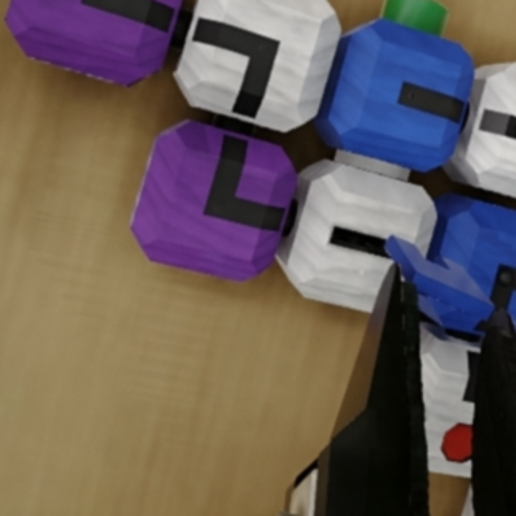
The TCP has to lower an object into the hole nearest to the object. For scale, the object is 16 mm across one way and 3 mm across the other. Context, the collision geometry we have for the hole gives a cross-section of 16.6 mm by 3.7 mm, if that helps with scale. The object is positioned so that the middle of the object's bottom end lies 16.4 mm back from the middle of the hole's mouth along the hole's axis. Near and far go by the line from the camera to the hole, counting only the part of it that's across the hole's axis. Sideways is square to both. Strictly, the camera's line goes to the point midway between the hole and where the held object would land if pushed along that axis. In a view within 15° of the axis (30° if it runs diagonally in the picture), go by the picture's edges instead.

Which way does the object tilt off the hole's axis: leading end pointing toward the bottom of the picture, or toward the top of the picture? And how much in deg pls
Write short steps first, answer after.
Leading end at [419, 251]
20 mm back along its center line: [449, 292]
If it were straight, that would be at [456, 270]
The difference has a component of 22.4 px toward the bottom of the picture
At about 5.92 px/mm, that's 22.4 / 5.92 = 3.8 mm
Its tail end leans asin(3.8 / 20) = 11° that way, so its leading end points toward the top of the picture
Final answer: 11° up
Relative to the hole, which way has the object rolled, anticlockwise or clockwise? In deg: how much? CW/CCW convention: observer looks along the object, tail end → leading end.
9° clockwise
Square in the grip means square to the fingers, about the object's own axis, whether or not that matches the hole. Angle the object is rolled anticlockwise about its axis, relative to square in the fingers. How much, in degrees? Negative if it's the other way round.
-8
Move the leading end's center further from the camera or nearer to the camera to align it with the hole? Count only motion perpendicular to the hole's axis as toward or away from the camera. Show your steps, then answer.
Leading end at [419, 251], hole at [370, 244]
Gap along the axis ≈ 16.4 mm
Pushed straight in, it lands at [395, 238]
Its miss has a component of 19.4 px further from the camera
Scale that way ≈ 4.56 px/mm
Offset = 19.4 / 4.56 = 4.3 mm
Final answer: nearer
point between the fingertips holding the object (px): [439, 286]
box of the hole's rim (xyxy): [330, 226, 409, 261]
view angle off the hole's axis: 17°
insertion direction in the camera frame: [-0.31, -0.06, 0.95]
